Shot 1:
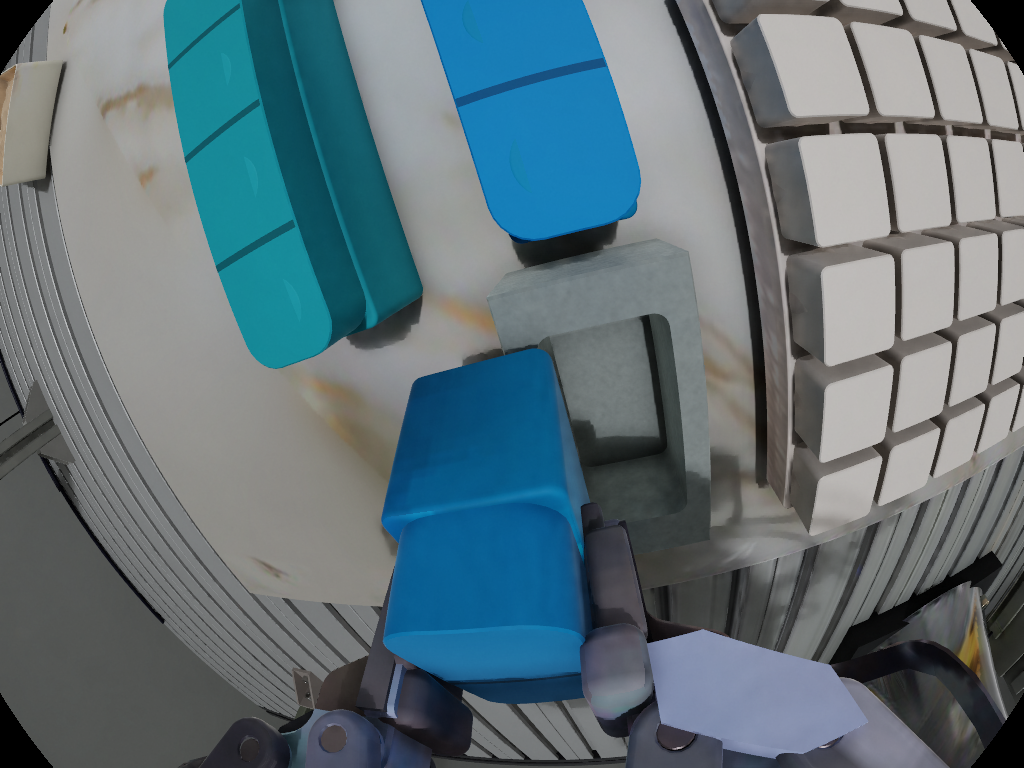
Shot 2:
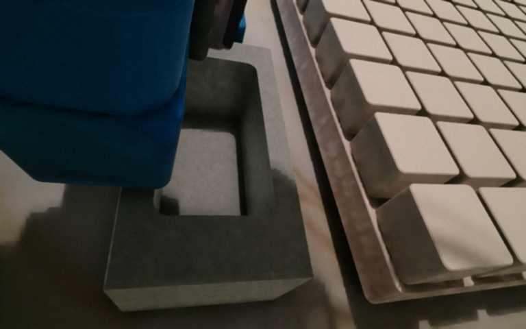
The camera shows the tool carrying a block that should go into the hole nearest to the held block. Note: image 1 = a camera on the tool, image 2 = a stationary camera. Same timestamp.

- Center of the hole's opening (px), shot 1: (622,437)
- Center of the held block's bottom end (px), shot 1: (515,460)
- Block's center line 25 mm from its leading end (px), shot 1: (517,542)
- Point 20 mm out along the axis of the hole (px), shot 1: (631,481)
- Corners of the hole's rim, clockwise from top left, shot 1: (533,339), (667,310), (687,510), (584,529)
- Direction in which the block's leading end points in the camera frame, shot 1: [-0.01, -0.60, 0.80]
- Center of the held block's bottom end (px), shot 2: (120,77)
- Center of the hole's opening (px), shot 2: (215,122)
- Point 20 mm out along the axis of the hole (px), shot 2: (225,75)
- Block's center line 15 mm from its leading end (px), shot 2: (115,41)
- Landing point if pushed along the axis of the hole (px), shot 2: (123,101)
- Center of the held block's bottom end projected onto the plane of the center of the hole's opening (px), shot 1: (519,440)
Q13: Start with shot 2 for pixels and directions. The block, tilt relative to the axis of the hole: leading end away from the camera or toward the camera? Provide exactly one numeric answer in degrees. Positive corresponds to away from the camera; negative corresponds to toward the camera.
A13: +14
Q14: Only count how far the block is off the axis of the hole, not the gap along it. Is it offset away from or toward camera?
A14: Away
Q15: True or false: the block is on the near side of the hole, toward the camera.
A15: False
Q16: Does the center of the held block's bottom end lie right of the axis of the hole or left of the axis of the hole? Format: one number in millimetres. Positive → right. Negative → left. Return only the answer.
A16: -28.4
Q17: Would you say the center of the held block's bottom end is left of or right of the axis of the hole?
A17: Left
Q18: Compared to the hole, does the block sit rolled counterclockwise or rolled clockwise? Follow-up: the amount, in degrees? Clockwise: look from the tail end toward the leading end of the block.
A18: Clockwise, 1 deg
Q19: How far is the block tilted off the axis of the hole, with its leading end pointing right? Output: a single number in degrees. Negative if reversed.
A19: -4
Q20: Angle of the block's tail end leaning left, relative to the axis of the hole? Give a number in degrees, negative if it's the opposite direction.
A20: -4
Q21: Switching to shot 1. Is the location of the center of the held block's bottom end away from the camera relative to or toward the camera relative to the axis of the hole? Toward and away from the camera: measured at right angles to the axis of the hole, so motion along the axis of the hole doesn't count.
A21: Away
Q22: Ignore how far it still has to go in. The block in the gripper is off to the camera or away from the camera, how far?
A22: Away from the camera, 1.0 mm.
